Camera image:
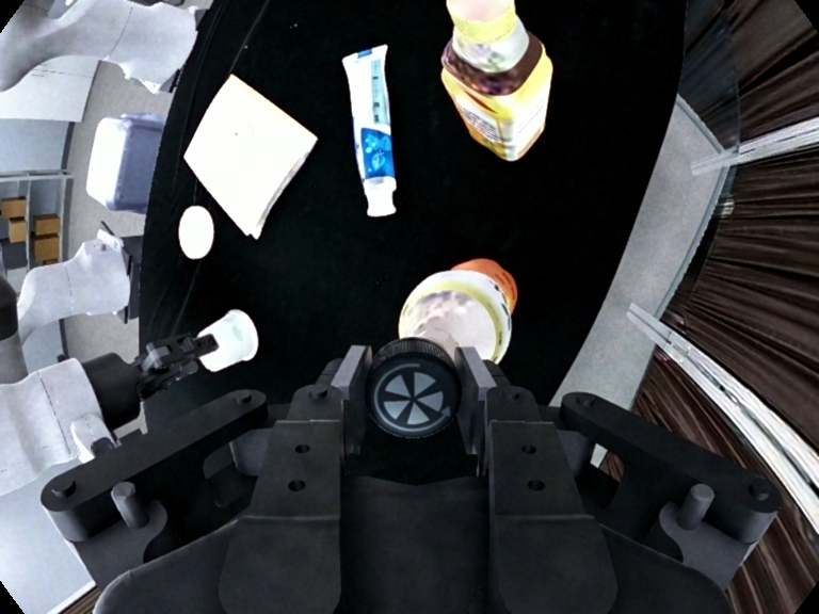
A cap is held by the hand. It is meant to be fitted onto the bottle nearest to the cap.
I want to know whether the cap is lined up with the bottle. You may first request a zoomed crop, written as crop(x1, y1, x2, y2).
crop(320, 250, 500, 430)
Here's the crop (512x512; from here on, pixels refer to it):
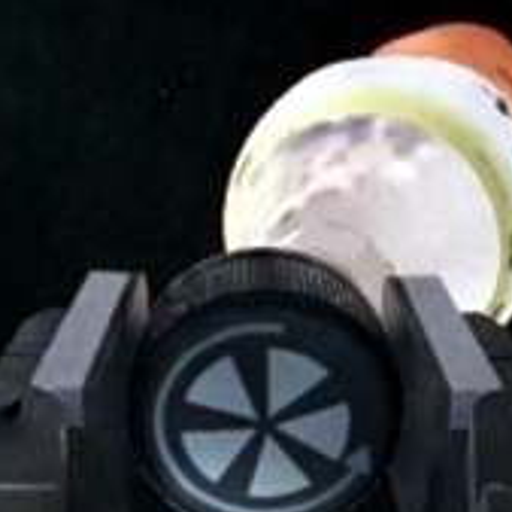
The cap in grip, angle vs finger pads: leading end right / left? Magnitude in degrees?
0°
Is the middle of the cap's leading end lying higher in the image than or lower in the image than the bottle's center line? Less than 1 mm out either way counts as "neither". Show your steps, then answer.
Leading end at (263, 365), bottle at (305, 321)
Gap along the axis ≈ 28.8 mm
Pushed straight on, it lands at (321, 291)
Its miss has a component of 31.4 px up in the image
Scale that way ≈ 6.07 px/mm
Offset = 31.4 / 6.07 = 5.2 mm
Answer: higher
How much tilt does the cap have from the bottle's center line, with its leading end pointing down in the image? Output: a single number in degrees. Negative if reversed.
0
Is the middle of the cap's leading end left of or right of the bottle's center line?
right
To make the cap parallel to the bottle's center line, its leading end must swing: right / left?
right
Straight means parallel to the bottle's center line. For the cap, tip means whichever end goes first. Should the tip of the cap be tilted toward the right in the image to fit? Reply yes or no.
yes
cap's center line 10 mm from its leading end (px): (264, 401)
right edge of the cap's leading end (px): (387, 364)
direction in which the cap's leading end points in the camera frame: [0.00, -0.21, 0.98]
